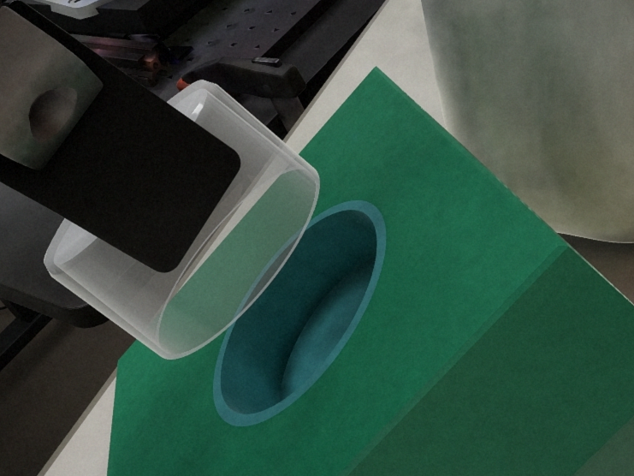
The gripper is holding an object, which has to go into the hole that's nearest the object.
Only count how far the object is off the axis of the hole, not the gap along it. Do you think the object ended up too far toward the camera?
Yes

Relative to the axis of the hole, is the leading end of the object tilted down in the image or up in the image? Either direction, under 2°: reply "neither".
down

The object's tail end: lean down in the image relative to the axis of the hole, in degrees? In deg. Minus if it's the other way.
-4

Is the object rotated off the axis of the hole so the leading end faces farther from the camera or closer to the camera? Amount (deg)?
closer, 1°

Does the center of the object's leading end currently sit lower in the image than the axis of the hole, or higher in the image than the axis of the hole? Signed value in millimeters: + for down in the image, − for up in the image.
-1.7

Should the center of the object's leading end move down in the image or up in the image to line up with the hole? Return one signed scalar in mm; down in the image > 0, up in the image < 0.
1.7
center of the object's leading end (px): [236, 257]
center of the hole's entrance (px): [294, 306]
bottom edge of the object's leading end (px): [158, 354]
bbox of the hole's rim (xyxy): [220, 209, 376, 414]
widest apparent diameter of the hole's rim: 237 px
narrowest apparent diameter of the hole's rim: 100 px
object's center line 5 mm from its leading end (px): [216, 242]
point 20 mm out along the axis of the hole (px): [215, 254]
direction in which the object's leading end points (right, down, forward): [0.66, 0.61, 0.45]
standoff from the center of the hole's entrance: 16.6 mm
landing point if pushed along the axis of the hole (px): [301, 300]
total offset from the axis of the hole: 2.0 mm
